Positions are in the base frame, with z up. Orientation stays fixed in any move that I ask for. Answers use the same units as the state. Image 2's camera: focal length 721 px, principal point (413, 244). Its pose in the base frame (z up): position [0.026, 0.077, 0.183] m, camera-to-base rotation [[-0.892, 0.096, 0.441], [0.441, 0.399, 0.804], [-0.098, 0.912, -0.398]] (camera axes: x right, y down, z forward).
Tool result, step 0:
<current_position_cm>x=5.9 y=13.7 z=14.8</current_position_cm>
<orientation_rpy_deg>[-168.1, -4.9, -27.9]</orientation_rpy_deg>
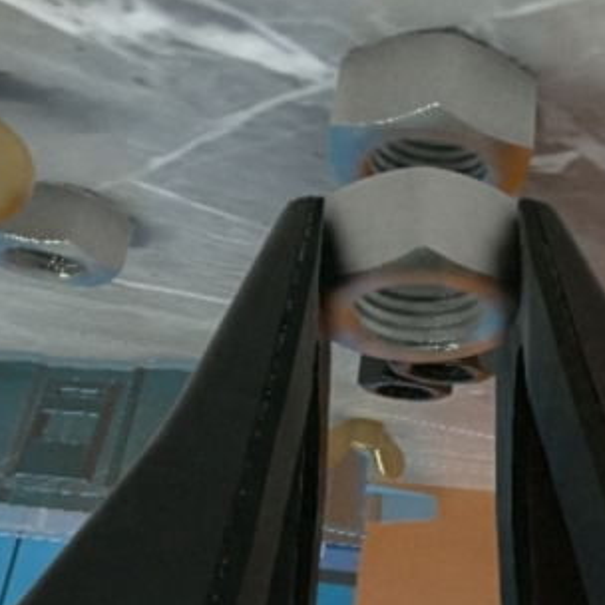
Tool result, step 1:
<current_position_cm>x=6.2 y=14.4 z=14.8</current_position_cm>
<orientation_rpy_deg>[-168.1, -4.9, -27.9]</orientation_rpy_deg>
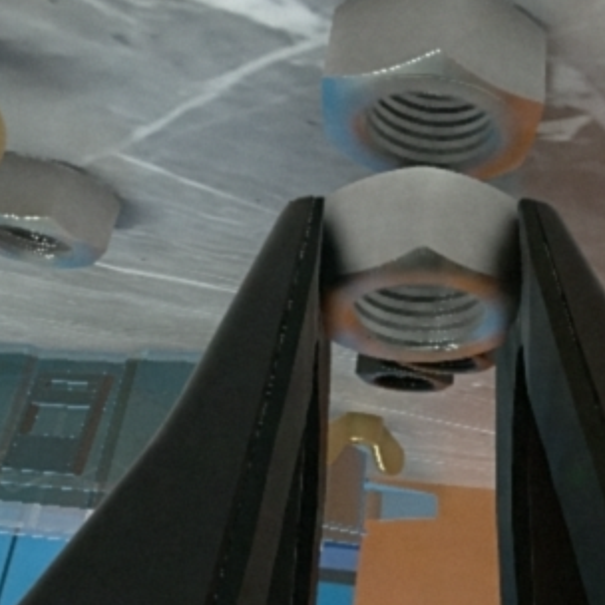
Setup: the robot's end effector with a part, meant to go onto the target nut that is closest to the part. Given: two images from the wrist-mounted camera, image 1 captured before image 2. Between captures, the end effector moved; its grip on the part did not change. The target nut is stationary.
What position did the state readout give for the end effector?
x=6.2 y=14.4 z=14.8

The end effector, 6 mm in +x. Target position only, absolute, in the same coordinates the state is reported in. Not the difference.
x=6.8 y=14.4 z=14.8

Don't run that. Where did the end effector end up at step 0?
x=5.9 y=13.7 z=14.8

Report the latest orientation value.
[-168.1, -4.9, -27.9]
